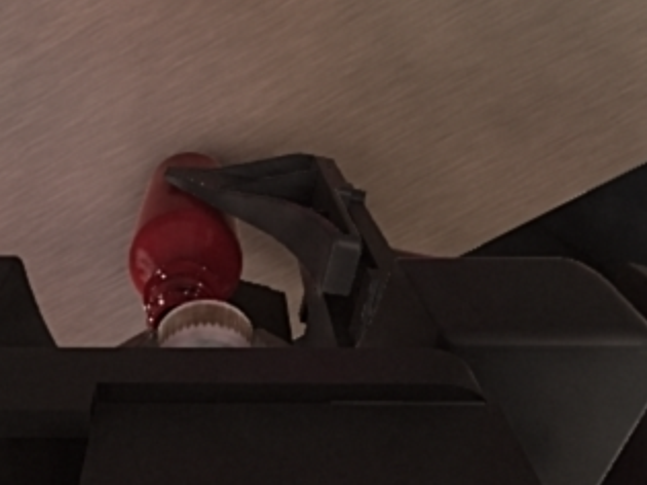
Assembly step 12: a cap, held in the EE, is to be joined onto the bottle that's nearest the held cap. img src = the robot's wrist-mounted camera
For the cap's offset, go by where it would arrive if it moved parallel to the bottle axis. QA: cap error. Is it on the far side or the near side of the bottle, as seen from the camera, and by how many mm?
Near side, 17.3 mm

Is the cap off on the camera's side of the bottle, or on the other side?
the camera's side

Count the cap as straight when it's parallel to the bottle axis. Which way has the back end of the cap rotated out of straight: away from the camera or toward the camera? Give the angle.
Away from the camera, 5.1°

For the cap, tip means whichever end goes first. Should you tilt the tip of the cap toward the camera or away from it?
away

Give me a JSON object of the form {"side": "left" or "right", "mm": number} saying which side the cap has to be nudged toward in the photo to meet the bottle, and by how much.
{"side": "left", "mm": 8.0}

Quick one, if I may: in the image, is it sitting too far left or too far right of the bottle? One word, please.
right
